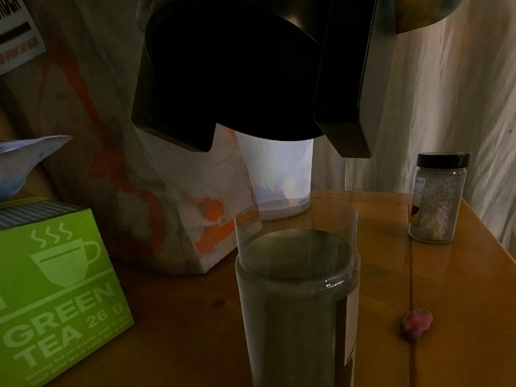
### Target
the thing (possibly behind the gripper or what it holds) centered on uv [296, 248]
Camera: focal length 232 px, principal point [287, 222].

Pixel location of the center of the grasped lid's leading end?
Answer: [252, 98]
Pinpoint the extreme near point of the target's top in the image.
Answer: [302, 278]
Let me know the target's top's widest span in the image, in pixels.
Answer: 108 px
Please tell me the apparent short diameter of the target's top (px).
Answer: 49 px
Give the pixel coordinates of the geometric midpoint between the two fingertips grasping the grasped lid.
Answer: [242, 147]
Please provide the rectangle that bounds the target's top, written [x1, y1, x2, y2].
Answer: [243, 228, 351, 278]
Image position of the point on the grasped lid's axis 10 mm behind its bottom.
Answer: [261, 59]
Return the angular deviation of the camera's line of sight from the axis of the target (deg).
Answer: 63.7 deg
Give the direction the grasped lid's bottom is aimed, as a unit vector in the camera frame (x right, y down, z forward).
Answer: [-0.20, 0.98, -0.07]
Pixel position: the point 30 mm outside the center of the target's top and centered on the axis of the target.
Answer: [292, 160]
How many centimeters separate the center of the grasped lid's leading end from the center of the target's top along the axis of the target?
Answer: 4.58 cm
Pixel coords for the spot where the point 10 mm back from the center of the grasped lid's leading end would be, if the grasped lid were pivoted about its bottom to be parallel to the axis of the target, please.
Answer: [248, 47]
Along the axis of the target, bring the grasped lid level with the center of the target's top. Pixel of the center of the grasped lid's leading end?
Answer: [268, 267]
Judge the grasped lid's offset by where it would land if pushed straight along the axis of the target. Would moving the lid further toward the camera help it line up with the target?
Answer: No
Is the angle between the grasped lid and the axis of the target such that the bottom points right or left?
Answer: left
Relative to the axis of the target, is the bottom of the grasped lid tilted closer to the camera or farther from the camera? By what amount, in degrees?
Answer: closer, 23.7 deg
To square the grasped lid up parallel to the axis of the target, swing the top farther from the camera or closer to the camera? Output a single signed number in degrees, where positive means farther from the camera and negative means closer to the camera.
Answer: -23.7
